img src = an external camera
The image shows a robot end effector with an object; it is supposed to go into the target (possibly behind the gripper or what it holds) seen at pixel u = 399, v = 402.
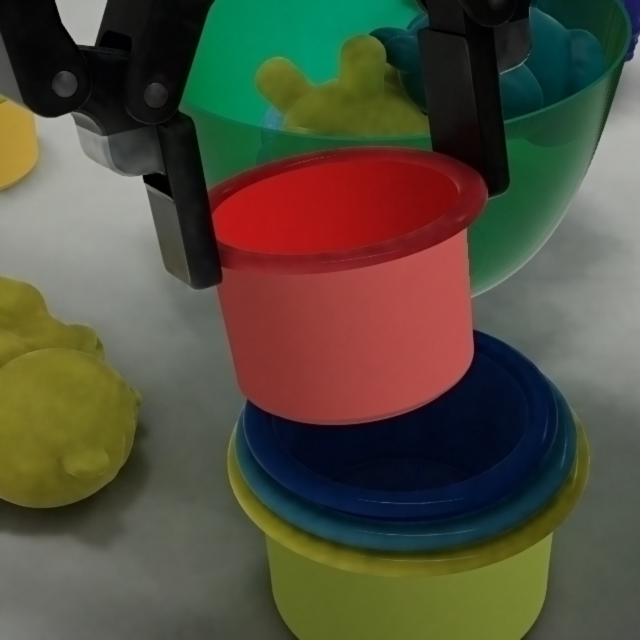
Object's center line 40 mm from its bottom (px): (334, 213)
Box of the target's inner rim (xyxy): [269, 328, 531, 489]
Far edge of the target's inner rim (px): (396, 327)
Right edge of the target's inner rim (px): (532, 399)
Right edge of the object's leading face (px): (470, 357)
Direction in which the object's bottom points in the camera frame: [0.13, 0.89, 0.43]
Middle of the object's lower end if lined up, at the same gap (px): (399, 379)
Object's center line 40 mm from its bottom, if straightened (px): (351, 224)
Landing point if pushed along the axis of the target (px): (357, 392)

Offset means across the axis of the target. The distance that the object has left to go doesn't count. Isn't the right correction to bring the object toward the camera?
Yes

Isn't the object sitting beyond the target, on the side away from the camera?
Yes

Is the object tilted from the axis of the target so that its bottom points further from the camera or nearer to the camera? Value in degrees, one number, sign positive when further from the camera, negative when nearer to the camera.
-8

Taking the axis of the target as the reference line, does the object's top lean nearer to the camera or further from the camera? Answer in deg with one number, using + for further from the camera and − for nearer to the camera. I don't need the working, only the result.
8

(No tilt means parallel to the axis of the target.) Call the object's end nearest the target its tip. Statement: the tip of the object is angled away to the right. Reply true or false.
true

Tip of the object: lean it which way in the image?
Left
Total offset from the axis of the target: 10.8 mm
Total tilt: 10°
